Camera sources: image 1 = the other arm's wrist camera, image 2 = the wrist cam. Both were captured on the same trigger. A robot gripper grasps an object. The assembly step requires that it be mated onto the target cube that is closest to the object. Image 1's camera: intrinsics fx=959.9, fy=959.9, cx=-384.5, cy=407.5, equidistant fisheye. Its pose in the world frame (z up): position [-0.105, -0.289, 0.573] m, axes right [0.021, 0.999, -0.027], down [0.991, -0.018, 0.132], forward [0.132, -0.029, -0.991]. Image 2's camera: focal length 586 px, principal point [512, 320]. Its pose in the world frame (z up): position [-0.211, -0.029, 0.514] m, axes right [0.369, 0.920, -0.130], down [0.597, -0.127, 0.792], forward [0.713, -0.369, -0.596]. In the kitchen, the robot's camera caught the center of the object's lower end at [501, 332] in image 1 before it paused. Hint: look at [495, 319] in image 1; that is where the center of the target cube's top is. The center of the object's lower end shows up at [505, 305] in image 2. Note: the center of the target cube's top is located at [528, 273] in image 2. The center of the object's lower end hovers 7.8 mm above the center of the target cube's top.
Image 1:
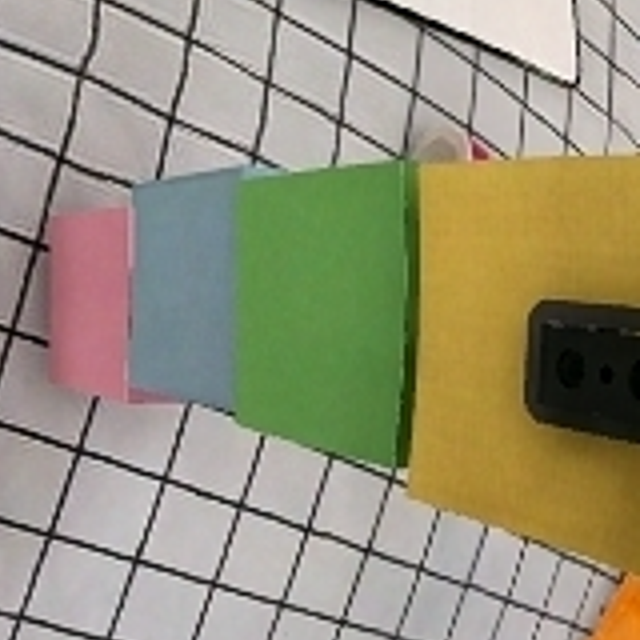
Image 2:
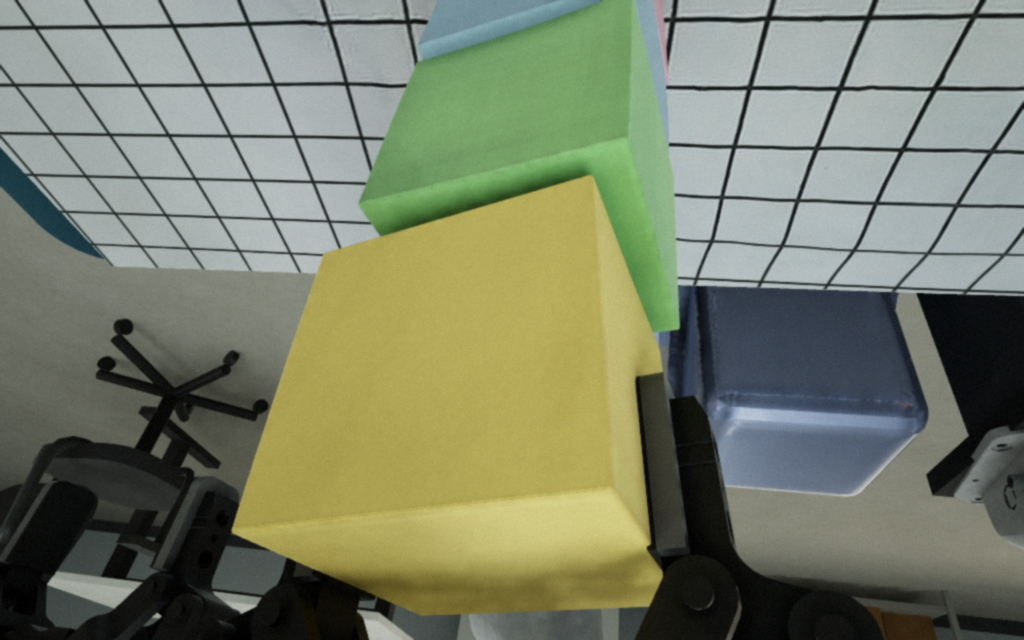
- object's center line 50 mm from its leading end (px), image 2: [494, 475]

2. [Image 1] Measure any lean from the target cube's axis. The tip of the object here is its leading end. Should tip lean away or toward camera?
away

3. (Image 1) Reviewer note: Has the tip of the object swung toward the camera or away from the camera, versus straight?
The tip has swung 5° toward the camera.

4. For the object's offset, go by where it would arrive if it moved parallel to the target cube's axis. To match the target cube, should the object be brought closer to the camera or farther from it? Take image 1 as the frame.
Farther

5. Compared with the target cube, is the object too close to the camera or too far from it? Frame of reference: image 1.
Too close
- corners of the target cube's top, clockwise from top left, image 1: [401, 156], [570, 187], [560, 458], [393, 472]
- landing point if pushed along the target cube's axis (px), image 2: [509, 284]
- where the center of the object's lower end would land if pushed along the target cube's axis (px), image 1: [478, 330]

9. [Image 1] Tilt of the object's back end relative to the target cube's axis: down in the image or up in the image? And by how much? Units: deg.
down, 1°

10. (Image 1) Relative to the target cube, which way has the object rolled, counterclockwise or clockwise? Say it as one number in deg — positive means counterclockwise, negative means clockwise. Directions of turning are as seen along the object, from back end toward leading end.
1

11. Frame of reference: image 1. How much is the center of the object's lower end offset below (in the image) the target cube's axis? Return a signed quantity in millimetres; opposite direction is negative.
3.0

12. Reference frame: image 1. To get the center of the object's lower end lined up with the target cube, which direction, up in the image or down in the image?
up
